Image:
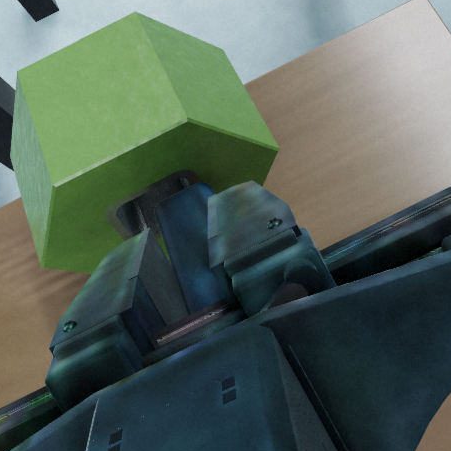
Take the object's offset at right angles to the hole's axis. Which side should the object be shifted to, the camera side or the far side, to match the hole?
The far side, 2.8 mm.
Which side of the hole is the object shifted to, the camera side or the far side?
The camera side, 2.8 mm.
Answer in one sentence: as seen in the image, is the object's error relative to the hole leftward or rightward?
Its error is rightward.
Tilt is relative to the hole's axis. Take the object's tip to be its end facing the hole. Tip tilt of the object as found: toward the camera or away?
As found, the tip is tilted 6° away from the camera.
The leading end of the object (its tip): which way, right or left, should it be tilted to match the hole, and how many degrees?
Left, 3°
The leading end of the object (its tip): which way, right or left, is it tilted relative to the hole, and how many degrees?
Right, 3°
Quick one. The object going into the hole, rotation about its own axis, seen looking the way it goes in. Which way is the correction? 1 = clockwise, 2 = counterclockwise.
1
